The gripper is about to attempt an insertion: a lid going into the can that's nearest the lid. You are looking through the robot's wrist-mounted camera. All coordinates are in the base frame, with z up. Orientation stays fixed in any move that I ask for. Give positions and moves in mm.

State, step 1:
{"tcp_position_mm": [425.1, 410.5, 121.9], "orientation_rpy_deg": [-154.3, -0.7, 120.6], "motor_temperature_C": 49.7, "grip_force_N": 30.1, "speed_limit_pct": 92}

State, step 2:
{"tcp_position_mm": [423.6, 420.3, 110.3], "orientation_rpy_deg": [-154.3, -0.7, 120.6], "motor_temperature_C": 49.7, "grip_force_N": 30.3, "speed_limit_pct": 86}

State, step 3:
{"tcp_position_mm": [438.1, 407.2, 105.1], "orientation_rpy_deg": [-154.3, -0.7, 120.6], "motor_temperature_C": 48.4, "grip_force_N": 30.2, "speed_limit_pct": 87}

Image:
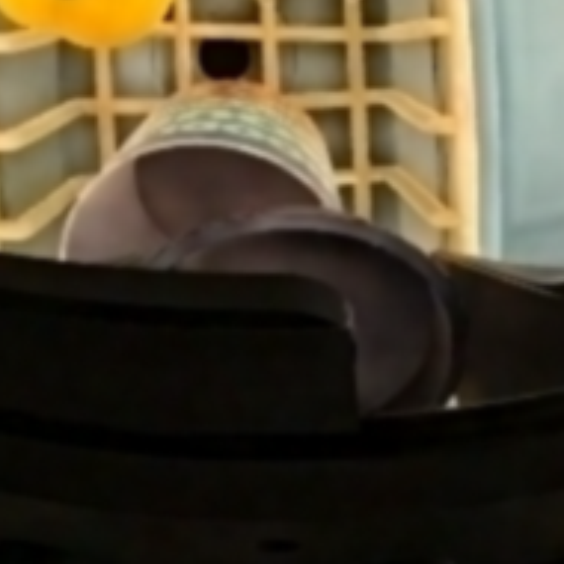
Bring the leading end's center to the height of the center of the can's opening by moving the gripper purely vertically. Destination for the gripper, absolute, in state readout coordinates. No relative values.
[438.1, 407.2, 94.7]
